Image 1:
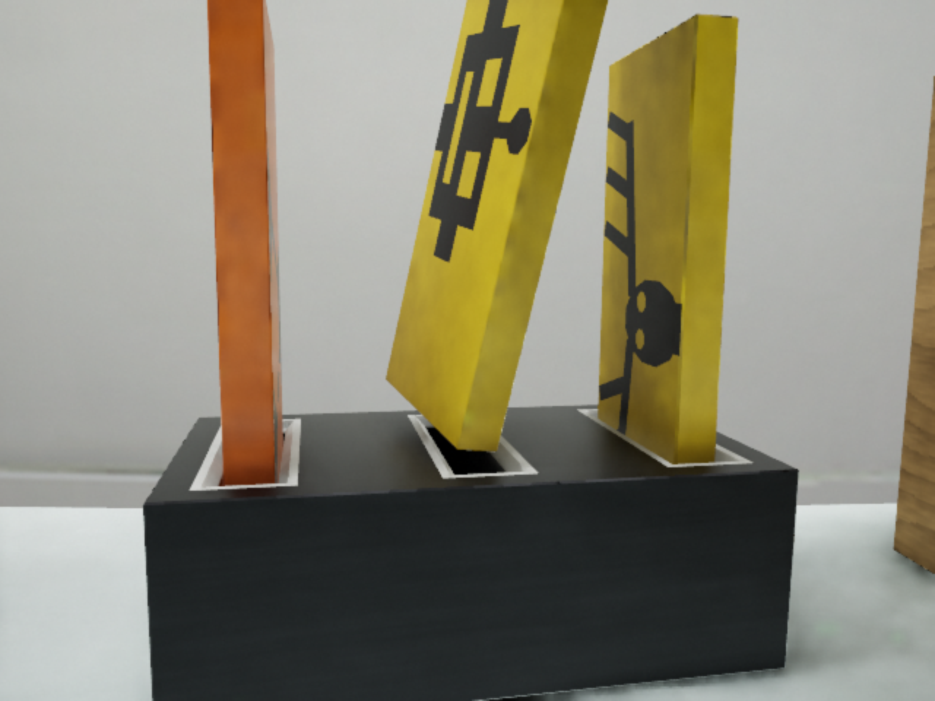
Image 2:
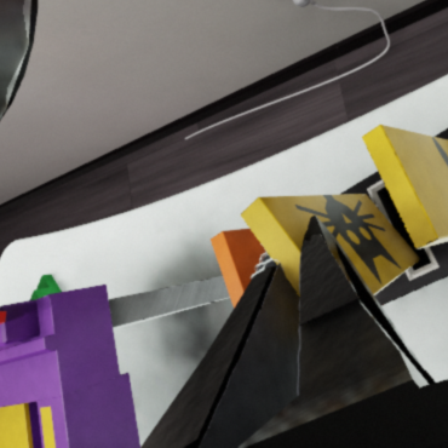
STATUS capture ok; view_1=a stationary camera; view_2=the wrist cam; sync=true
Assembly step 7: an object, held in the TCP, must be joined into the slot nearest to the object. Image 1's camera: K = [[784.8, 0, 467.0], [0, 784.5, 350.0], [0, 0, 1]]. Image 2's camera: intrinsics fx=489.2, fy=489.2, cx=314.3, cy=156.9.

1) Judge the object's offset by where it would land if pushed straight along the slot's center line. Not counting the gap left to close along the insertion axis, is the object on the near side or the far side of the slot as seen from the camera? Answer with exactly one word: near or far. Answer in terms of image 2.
far
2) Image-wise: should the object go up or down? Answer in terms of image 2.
Up
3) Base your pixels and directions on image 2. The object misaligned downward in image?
Yes
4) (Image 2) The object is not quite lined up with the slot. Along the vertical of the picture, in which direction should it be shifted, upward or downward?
Upward
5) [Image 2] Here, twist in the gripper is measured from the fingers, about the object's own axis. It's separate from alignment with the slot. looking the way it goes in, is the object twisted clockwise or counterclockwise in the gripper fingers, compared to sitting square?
counterclockwise
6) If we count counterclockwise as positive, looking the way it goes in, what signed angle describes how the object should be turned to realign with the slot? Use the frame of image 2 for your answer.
-13.0°
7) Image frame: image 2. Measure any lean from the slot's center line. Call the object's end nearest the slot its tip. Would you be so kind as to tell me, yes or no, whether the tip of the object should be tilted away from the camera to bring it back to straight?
No
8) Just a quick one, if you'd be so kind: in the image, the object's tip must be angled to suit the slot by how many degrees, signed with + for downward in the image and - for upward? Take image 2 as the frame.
+2.2°
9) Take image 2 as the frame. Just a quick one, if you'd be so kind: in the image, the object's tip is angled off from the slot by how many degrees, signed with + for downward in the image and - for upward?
-2.2°
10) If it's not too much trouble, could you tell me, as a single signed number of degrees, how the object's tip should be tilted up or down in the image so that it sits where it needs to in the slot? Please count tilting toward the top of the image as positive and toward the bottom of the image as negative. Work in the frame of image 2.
-2.2°
